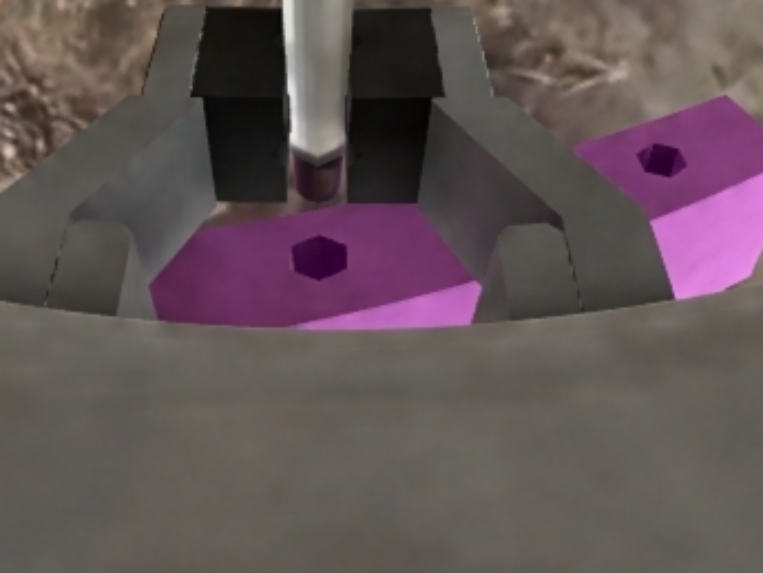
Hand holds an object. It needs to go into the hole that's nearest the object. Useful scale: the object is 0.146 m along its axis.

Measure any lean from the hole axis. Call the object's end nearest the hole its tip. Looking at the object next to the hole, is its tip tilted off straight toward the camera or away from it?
Its tip is tilted off away from the camera.
